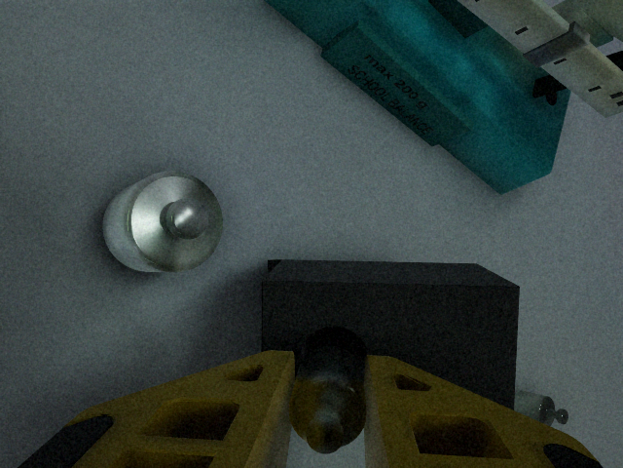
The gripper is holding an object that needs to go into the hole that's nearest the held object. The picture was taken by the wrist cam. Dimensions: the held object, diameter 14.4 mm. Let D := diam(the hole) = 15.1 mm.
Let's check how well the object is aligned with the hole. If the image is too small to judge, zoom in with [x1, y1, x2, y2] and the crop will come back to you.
[240, 240, 440, 440]
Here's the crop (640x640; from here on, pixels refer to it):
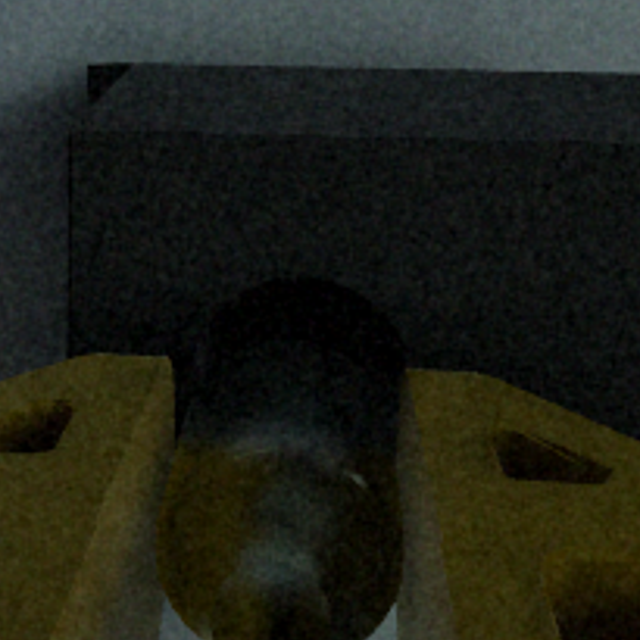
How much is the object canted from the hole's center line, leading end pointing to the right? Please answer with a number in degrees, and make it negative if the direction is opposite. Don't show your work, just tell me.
1
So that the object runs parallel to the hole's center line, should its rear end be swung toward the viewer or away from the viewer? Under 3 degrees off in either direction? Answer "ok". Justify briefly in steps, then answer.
If it were straight, the object would be seen about 21° from end-on
It's seen about 26° from end-on
Its rear end leans 26 - 21 = 5° away from the viewer, so its leading end points toward the viewer
=> Toward
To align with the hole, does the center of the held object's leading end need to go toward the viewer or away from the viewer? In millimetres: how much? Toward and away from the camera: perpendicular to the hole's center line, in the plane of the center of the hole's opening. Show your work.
Leading end at (291, 438), hole at (301, 385)
Gap along the axis ≈ 3.1 mm
Pushed straight in, it lands at (293, 421)
Its miss has a component of 36.5 px away from the viewer
Scale that way ≈ 14.25 px/mm
Offset = 36.5 / 14.25 = 2.6 mm
=> 2.6 mm toward
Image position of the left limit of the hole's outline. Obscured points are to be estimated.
(191, 374)
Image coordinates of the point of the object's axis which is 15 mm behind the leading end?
(278, 558)
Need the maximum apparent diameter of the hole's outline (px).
222
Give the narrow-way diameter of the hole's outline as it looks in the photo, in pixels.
214
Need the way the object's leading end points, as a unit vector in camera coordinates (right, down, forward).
[0.09, -0.16, 0.98]
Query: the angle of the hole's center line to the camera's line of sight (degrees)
19
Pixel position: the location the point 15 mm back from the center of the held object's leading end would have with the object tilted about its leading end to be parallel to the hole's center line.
(282, 538)
